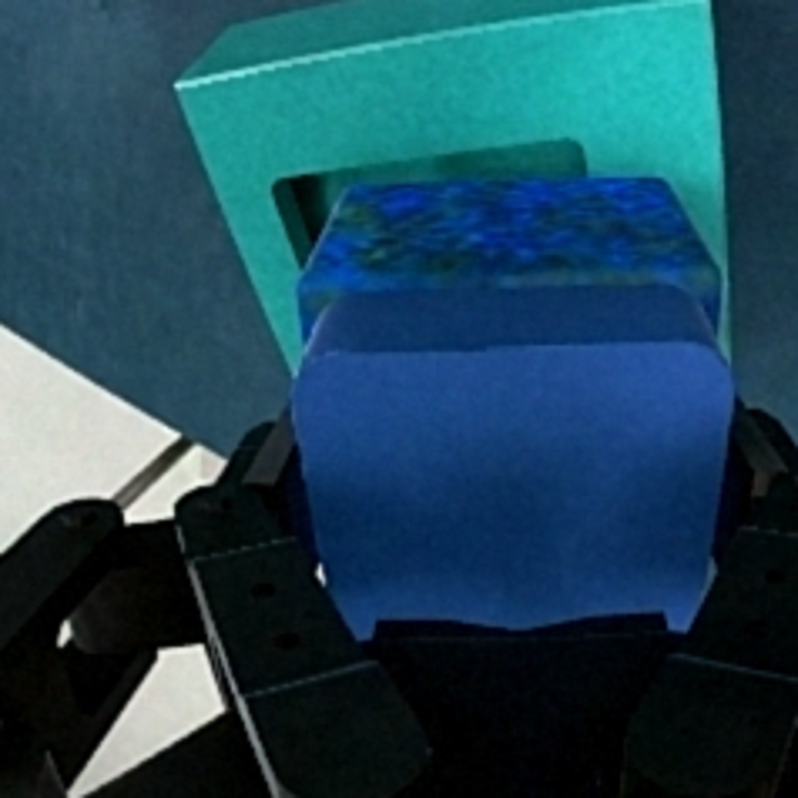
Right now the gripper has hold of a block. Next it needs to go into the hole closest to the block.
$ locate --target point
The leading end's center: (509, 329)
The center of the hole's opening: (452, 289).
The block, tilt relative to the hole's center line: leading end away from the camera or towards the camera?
Away
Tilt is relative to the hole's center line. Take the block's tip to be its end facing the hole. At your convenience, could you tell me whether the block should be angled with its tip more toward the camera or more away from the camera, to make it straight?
Toward
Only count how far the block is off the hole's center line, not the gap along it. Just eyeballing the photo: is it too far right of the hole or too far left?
It's too far right.
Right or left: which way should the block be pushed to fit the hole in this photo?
It should be pushed to the left.
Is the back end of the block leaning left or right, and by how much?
Right, 3°
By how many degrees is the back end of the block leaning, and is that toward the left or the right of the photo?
3°, toward the right.
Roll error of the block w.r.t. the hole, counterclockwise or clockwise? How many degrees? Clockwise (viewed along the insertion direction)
9° clockwise
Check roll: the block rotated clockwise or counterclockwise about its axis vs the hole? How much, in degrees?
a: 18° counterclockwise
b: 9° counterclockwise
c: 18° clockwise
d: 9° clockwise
d
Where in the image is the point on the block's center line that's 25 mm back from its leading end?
(511, 394)
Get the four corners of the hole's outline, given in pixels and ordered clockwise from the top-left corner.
(266, 180), (581, 136), (617, 385), (354, 405)
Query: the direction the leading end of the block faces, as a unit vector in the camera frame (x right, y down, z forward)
[0.02, -0.41, 0.91]
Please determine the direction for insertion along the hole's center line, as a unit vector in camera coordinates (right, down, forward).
[0.10, -0.59, 0.80]
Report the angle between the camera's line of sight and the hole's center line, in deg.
38
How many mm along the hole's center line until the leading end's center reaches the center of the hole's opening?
11 mm
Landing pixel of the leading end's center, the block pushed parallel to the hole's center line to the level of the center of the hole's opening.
(513, 295)
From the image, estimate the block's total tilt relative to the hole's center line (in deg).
13
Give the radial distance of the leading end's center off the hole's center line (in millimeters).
13
